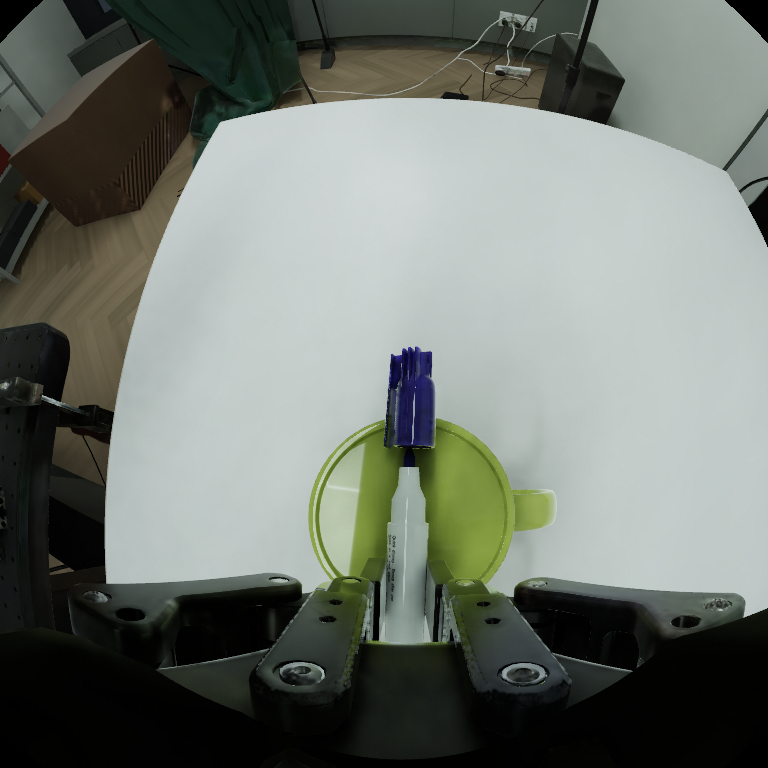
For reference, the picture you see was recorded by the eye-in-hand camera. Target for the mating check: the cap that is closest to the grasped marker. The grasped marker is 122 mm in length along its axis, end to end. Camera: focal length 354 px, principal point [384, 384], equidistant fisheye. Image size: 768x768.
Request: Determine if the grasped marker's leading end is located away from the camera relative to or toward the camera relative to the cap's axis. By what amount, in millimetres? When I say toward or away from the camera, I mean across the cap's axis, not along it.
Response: Hard to tell from this view: probably between 12.0 mm toward and 6.0 mm away. I'd look again from closer, or from another side.

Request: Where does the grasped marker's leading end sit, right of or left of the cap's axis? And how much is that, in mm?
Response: left, 1.8 mm

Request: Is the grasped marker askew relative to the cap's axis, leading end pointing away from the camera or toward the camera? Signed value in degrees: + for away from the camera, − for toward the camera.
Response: 1

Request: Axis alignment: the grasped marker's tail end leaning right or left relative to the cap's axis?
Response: right
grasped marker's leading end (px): [409, 447]
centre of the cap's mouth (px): [414, 446]
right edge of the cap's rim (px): [431, 447]
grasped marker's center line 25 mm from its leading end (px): [408, 514]
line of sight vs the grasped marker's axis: 84°
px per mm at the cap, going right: 2.7

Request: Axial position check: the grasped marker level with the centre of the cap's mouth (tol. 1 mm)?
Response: yes
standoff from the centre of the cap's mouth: 0.4 mm
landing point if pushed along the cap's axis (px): [409, 446]
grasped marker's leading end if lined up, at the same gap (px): [414, 447]
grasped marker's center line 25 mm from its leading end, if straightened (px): [406, 513]
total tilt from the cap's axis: 2°
